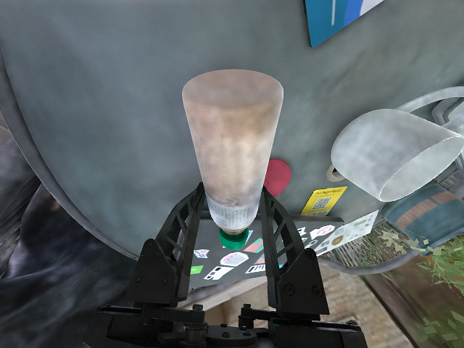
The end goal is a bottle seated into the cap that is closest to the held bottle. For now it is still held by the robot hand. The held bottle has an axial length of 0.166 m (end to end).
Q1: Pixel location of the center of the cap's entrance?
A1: (234, 229)
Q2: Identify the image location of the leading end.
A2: (233, 221)
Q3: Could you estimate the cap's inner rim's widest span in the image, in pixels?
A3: 25 px
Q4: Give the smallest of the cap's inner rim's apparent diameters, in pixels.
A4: 19 px
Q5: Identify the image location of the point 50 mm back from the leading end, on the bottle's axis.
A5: (233, 201)
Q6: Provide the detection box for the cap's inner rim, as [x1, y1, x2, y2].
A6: [222, 220, 246, 240]
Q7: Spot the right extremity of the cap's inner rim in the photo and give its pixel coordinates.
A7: (246, 231)
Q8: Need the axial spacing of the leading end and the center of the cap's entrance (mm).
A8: 19.6 mm
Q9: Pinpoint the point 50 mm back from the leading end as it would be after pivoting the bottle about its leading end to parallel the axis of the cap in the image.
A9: (238, 190)
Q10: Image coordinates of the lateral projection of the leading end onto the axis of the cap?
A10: (235, 219)
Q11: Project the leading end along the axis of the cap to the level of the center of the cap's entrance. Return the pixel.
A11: (231, 232)
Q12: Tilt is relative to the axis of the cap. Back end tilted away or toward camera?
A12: toward
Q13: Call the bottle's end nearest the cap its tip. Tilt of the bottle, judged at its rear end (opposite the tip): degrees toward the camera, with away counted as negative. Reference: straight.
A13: 20°
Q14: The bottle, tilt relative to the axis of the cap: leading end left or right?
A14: right
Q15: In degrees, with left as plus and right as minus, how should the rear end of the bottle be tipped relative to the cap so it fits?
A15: -4°
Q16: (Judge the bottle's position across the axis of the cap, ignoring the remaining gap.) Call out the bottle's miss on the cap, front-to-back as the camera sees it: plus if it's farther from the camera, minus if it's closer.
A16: -4.9 mm
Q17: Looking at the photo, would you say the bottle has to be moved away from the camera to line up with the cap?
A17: Yes
